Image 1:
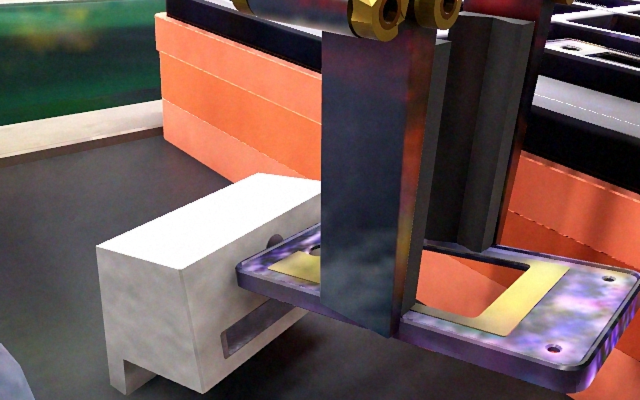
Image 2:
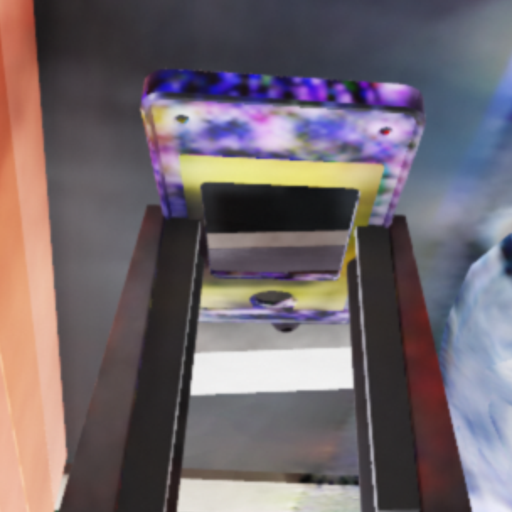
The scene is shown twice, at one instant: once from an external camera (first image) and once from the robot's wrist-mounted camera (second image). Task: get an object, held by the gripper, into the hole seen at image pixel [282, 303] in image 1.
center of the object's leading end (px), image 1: (287, 246)
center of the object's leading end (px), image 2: (272, 314)
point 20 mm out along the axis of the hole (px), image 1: (330, 317)
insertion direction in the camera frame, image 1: [-0.81, -0.12, 0.58]
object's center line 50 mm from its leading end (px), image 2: (277, 234)
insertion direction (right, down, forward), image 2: [-0.06, 0.52, 0.85]
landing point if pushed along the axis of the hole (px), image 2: (272, 316)
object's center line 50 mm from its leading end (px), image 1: (416, 278)
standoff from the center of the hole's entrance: 1.7 mm
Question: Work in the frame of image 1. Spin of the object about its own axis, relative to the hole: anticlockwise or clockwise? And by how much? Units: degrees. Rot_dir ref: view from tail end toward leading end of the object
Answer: clockwise, 1°
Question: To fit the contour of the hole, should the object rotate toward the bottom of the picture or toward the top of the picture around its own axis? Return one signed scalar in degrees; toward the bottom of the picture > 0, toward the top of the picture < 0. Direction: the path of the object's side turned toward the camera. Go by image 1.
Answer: +1
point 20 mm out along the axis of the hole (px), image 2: (283, 227)
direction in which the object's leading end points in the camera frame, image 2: [-0.14, 0.50, 0.85]
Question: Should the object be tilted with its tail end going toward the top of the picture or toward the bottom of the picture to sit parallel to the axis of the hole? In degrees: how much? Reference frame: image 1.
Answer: up, 1°
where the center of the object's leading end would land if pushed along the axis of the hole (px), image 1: (283, 245)
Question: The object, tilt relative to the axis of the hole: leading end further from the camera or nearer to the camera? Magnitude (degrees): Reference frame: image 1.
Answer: further, 4°
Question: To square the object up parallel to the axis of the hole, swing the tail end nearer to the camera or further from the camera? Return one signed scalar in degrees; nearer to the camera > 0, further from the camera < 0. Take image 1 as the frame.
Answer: -4
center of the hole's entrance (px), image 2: (285, 259)
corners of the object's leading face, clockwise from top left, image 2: (191, 302), (351, 306), (351, 325), (190, 322)
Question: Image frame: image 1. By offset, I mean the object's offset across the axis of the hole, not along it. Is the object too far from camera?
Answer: No
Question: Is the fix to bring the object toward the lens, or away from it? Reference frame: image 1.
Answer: Away from the lens, 7.7 mm.
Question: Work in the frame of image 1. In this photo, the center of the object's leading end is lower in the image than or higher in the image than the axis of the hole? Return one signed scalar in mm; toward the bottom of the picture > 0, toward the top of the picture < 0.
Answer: -18.8
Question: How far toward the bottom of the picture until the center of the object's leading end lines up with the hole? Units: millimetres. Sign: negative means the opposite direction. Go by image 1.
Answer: +18.8
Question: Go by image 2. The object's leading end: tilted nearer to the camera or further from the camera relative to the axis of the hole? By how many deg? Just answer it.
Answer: further, 2°
